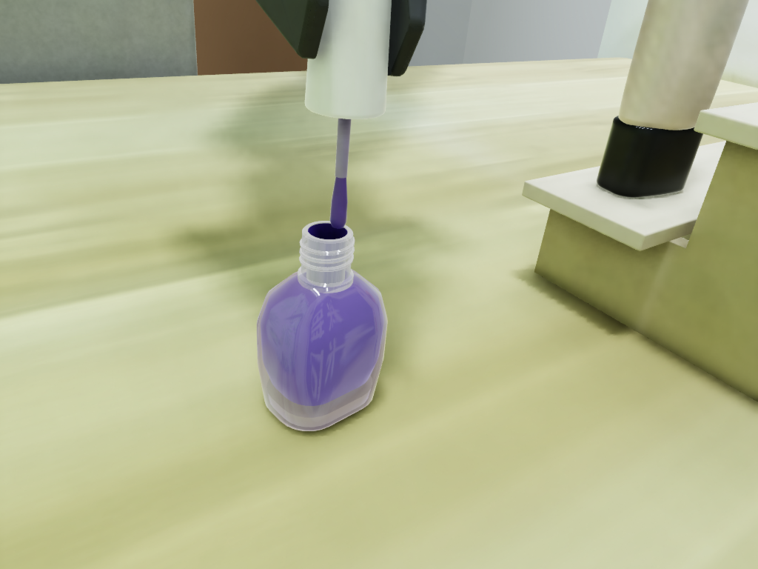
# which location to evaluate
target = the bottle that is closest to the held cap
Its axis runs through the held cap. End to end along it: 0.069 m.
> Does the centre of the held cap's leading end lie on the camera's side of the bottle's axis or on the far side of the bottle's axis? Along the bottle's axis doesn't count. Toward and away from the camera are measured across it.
far side
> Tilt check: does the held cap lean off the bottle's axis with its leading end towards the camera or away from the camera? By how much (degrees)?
1° towards
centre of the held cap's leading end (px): (337, 226)
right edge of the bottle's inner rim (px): (347, 231)
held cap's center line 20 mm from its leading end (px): (343, 143)
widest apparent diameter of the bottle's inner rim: 39 px
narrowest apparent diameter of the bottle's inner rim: 16 px
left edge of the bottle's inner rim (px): (308, 229)
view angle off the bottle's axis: 65°
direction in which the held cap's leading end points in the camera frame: [-0.09, 0.87, 0.49]
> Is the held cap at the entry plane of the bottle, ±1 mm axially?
yes
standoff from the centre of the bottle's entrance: 0.5 mm
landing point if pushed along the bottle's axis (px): (337, 228)
